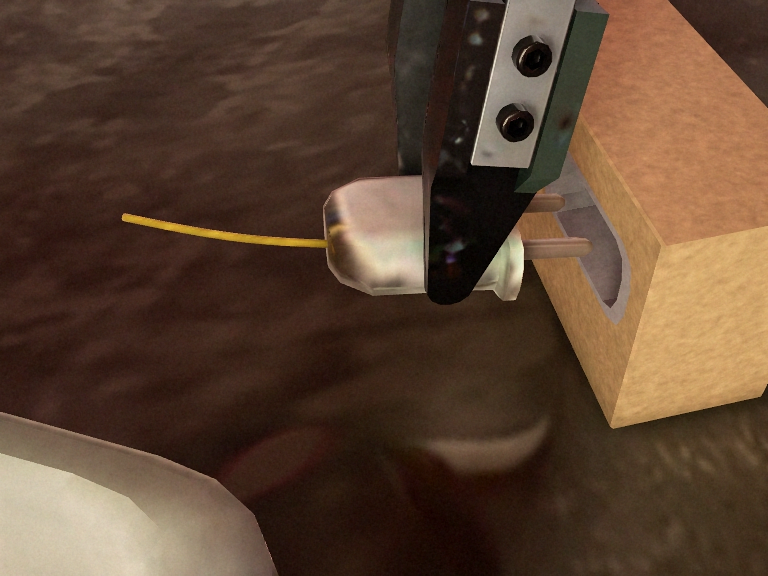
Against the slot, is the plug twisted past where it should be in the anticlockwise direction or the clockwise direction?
anticlockwise

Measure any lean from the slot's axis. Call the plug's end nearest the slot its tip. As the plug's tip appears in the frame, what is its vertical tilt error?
Tip tilted down

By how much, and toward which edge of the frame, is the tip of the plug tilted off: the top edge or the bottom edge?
8° toward the bottom edge

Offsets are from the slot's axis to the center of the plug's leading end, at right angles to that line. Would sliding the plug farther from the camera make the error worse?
No
